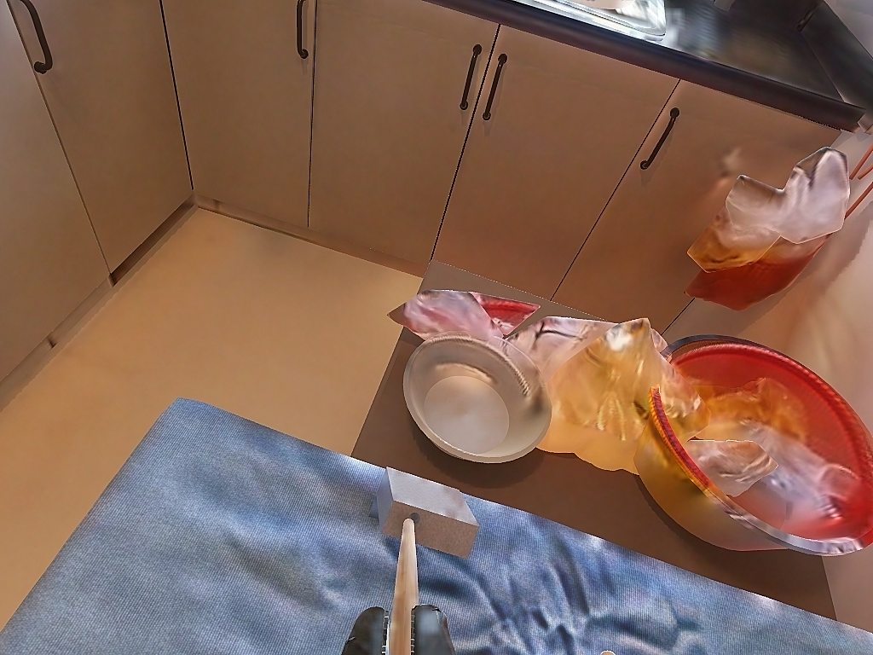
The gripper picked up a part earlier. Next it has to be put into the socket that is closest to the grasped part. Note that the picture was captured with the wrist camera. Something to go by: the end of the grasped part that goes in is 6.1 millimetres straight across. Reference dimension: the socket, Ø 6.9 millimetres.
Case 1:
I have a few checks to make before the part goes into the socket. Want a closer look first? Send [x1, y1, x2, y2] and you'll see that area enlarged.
[360, 490, 460, 590]
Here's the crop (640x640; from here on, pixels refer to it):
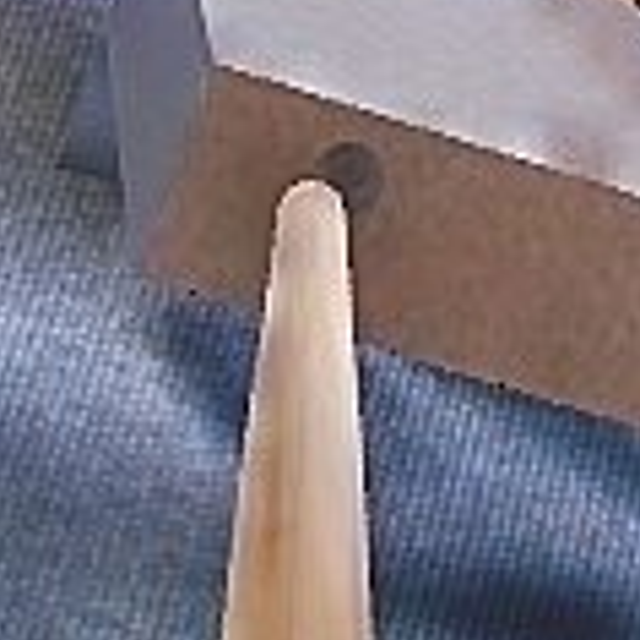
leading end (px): (311, 213)
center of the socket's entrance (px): (347, 180)
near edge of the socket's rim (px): (338, 144)
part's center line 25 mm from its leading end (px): (309, 262)
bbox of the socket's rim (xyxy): [309, 142, 385, 218]
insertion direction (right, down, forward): [-0.16, -0.04, 0.99]
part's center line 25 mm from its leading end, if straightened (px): (343, 344)
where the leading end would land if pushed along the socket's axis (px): (302, 180)
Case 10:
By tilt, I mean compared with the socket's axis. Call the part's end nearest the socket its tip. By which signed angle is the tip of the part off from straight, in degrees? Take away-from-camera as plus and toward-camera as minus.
+16°
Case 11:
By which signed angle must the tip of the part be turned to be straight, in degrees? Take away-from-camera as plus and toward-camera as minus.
-16°
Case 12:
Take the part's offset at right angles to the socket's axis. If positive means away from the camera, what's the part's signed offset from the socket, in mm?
-1 mm
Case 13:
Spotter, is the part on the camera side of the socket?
Yes
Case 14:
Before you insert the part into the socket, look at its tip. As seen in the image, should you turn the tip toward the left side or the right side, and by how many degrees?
The left side, 2 degrees
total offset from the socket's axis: 4 mm
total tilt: 16°
